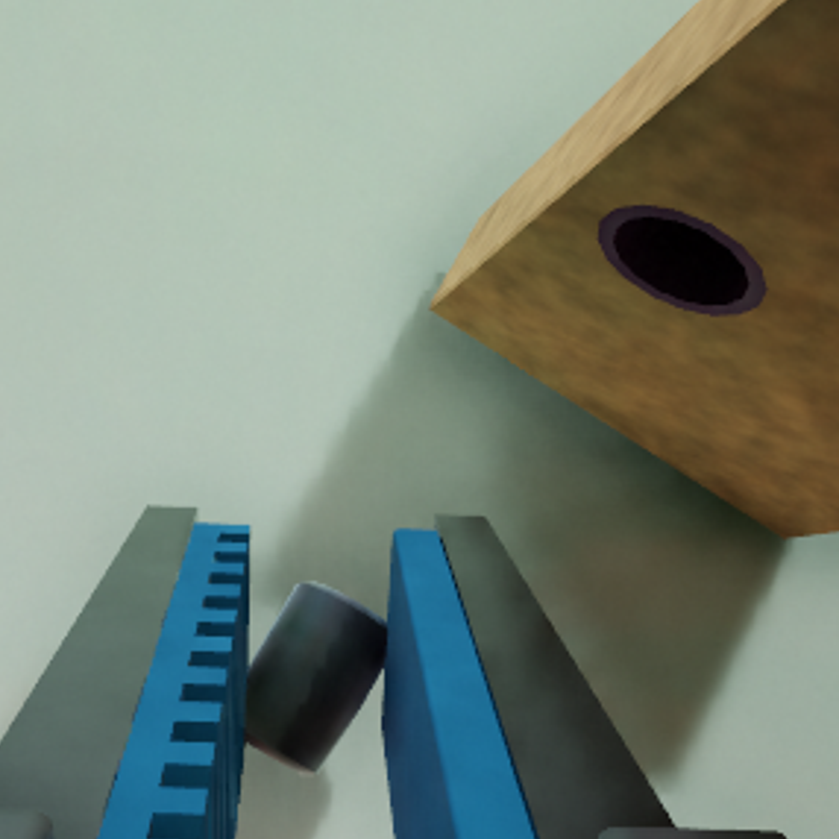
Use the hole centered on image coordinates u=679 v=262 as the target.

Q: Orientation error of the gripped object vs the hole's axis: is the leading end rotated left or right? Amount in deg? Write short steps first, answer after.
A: Leading end at (351, 605)
10 mm back along its center line: (282, 725)
If it were straight, that would be at (284, 726)
The difference has a component of 2.3 px left
At about 13.91 px/mm, that's 2.3 / 13.91 = 0.2 mm
Its tail end leans asin(0.2 / 10) = 1° that way, so its leading end points right
=> Right, 1°
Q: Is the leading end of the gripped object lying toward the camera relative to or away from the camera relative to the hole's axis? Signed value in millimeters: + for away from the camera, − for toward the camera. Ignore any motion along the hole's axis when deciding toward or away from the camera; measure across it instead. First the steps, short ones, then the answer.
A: Leading end at (351, 605), hole at (679, 262)
Gap along the axis ≈ 30.6 mm
Pushed straight in, it lands at (544, 260)
Its miss has a component of 59.1 px away from the camera
Scale that way ≈ 6.63 px/mm
Offset = 59.1 / 6.63 = 8.9 mm
=> 8.9
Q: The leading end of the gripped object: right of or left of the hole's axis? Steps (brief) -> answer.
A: Leading end at (351, 605), hole at (679, 262)
Gap along the axis ≈ 30.6 mm
Pushed straight in, it lands at (544, 260)
Its miss has a component of 119.3 px left
Scale that way ≈ 13.81 px/mm
Offset = 119.3 / 13.81 = 8.6 mm
=> Left
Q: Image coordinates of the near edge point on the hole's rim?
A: (701, 230)
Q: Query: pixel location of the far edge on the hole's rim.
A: (659, 291)
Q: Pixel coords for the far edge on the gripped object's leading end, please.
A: (350, 613)
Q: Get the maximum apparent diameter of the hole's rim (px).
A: 144 px
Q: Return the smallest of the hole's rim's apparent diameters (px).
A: 72 px
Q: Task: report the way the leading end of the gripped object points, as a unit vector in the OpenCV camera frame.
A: [0.50, -0.85, 0.14]
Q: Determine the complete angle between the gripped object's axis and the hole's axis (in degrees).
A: 1°
